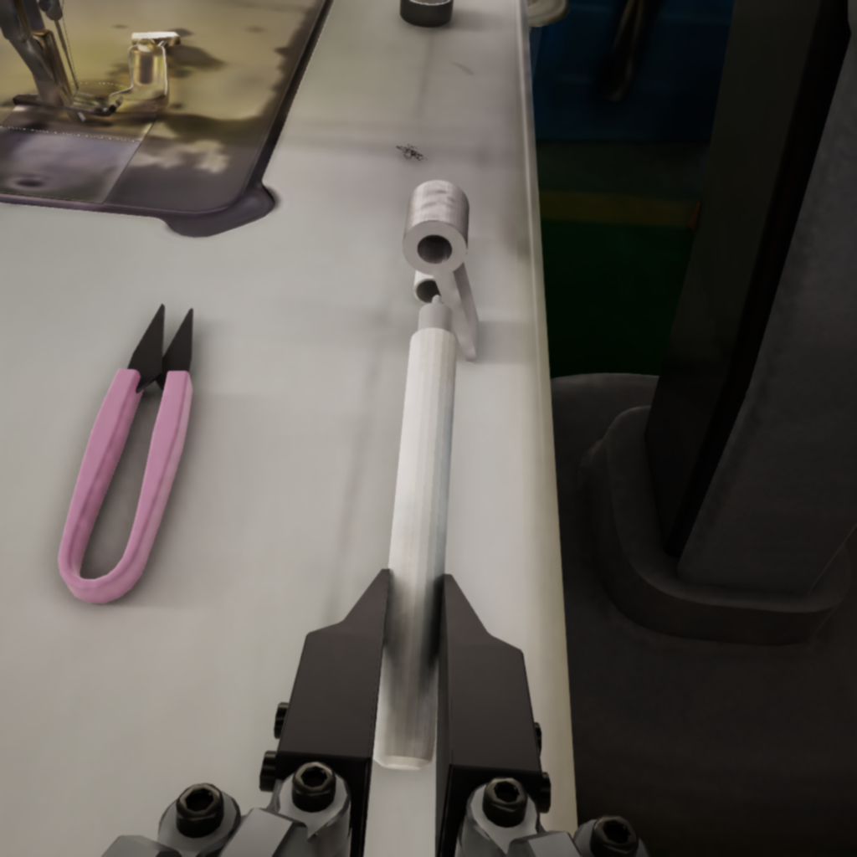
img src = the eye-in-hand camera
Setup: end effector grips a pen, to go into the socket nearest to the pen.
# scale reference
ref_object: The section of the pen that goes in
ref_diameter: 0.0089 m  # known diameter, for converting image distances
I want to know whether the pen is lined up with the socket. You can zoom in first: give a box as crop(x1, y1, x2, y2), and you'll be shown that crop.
crop(320, 170, 560, 410)
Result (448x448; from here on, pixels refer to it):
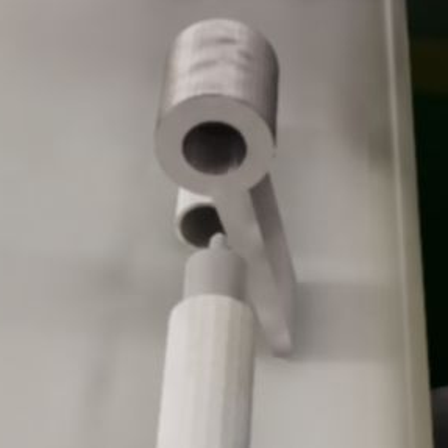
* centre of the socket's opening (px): (214, 148)
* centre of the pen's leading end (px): (219, 235)
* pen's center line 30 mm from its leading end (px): (206, 405)
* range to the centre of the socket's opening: 21.9 cm
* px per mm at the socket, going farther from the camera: 5.3
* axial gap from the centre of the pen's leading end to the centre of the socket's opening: 24 mm
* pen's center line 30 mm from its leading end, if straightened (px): (207, 383)
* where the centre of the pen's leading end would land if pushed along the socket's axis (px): (227, 138)
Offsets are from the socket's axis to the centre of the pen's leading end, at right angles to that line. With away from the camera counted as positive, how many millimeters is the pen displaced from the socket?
-2 mm
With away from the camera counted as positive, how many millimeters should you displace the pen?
2 mm
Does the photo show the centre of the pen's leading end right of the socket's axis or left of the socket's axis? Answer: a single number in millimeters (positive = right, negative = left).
2
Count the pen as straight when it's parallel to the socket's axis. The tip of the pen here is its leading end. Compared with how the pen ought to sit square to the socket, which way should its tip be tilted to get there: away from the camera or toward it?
Away from the camera
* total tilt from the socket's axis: 9 degrees
